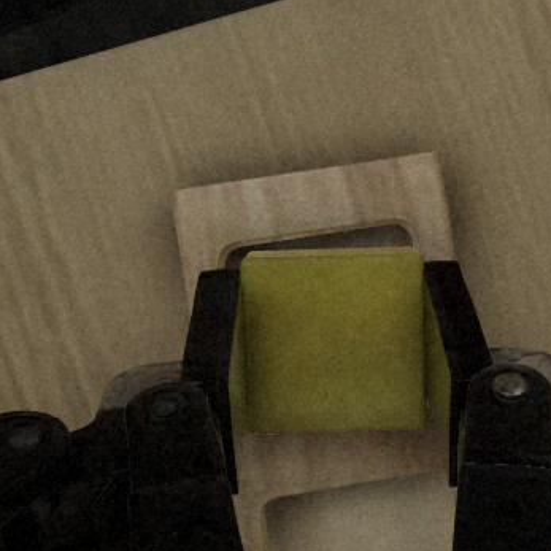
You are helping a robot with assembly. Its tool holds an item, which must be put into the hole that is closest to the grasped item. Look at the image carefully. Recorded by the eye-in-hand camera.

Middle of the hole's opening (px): (330, 326)
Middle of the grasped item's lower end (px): (333, 329)
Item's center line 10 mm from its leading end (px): (334, 338)
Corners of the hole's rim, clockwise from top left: (215, 245), (414, 215), (445, 408), (244, 440)
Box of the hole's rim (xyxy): [215, 215, 445, 440]
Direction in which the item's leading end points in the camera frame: [-0.05, -0.10, 0.99]
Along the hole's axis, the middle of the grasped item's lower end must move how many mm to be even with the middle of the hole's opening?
Can't tell exactly from nearly end-on: probably 2 to 24 mm. A side view would help.
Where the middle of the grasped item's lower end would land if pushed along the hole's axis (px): (333, 329)
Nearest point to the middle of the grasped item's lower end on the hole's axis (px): (331, 327)
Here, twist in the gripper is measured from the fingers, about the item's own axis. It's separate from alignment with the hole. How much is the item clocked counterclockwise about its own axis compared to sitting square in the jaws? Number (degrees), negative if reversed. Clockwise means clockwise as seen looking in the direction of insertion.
-1
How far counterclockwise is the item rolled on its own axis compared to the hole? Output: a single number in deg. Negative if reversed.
-7
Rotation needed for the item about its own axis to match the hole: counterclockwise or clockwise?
Counterclockwise
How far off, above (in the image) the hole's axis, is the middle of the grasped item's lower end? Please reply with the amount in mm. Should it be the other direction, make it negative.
-0.4
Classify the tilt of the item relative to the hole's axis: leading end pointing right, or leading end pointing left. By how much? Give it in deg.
0°
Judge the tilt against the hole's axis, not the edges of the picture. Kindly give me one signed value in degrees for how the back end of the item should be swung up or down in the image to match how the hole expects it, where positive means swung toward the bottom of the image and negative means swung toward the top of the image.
-8°
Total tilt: 8°
